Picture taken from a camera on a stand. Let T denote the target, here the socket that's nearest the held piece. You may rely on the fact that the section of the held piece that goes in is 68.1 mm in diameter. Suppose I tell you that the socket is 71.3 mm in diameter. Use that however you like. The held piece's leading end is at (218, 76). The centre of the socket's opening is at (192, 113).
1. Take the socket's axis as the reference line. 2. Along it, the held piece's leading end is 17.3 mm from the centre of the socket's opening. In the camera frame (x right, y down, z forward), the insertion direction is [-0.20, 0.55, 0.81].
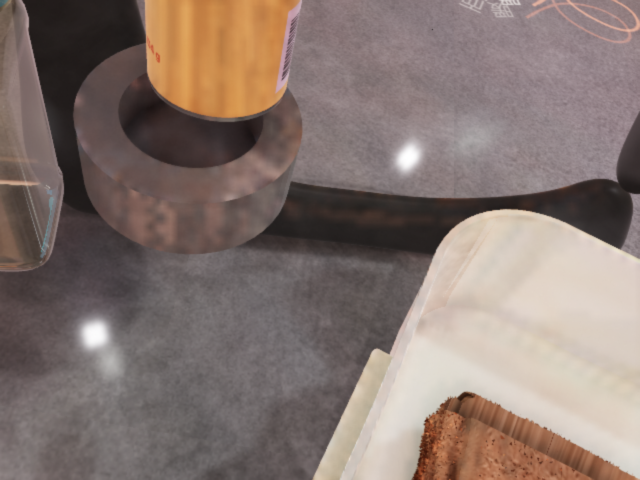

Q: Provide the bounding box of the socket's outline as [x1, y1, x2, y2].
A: [118, 64, 263, 167]
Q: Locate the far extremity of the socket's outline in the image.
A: (196, 65)
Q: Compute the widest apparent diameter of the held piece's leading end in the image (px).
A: 140 px
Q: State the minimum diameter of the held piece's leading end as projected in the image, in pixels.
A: 85 px
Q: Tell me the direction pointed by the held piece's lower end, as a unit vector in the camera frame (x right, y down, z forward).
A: [-0.19, 0.62, 0.76]
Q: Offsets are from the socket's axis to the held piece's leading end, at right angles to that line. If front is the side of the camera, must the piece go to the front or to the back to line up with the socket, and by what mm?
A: To the front, 9.7 mm.
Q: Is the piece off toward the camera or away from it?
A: away
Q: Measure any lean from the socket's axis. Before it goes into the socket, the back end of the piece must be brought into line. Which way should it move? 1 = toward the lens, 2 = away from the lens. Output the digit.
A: 1
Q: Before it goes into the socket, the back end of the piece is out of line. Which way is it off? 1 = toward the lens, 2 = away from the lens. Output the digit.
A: 2
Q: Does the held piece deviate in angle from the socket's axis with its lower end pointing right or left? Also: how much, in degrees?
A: right, 1°
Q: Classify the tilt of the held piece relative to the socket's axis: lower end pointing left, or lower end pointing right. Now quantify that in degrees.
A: right, 1°
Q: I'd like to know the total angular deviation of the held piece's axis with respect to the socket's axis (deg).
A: 5°
